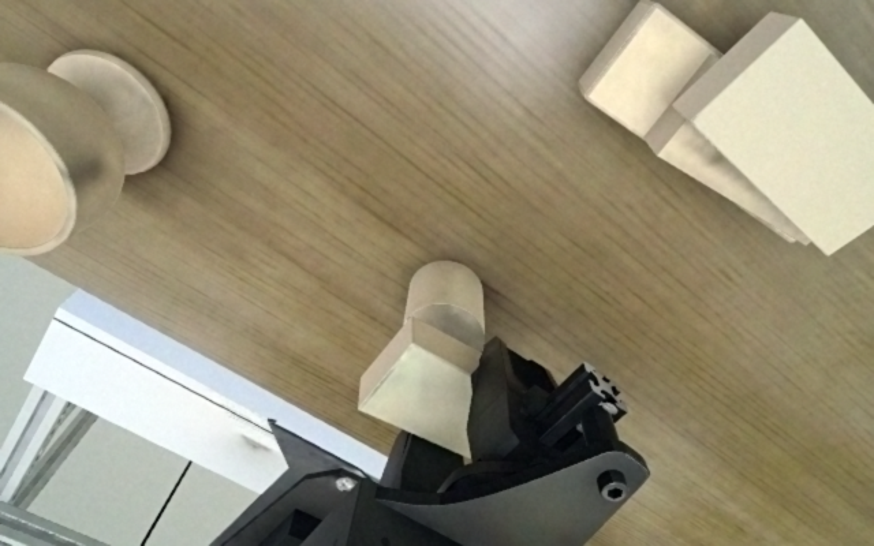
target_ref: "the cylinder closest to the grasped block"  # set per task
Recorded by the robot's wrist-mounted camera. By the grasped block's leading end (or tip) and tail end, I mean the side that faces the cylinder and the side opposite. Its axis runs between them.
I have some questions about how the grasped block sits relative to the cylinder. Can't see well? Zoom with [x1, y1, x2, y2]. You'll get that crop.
[300, 210, 580, 490]
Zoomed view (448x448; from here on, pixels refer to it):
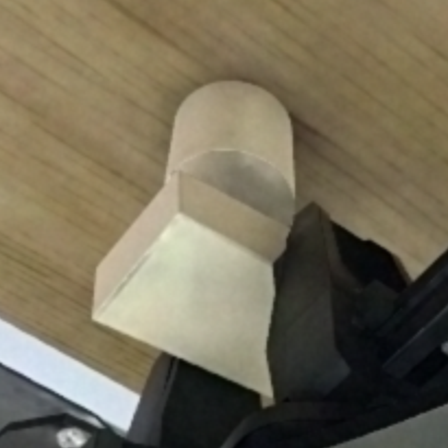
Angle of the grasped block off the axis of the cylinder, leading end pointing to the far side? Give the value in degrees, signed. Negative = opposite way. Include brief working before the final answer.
If it were straight, the grasped block would be seen about 44° from end-on
It's seen about 43° from end-on
Its tail end leans 44 - 43 = 1° to the near side, so its leading end points to the far side
=> 1
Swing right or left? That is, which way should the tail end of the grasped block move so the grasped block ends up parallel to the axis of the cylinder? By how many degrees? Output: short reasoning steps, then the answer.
Leading end at (259, 281)
10 mm back along its center line: (263, 316)
If it were straight, that would be at (258, 317)
The difference has a component of 5.2 px right
At about 5.02 px/mm, that's 5.2 / 5.02 = 1.0 mm
Its tail end leans asin(1.0 / 10) = 6° that way, so its leading end points left
=> 6° left
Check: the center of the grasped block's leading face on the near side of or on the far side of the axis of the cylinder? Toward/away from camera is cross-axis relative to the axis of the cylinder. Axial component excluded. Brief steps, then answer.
Leading end at (259, 281), cylinder at (228, 204)
Gap along the axis ≈ 16.3 mm
Pushed straight on, it lands at (259, 230)
Its miss has a component of 24.3 px to the far side
Scale that way ≈ 3.46 px/mm
Offset = 24.3 / 3.46 = 7.0 mm
=> Far side
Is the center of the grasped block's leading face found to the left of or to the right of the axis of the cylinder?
Right
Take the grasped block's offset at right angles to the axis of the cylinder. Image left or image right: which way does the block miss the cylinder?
Image right
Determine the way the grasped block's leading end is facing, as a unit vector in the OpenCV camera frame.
[-0.05, -0.51, 0.86]
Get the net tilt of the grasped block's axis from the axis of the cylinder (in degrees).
6
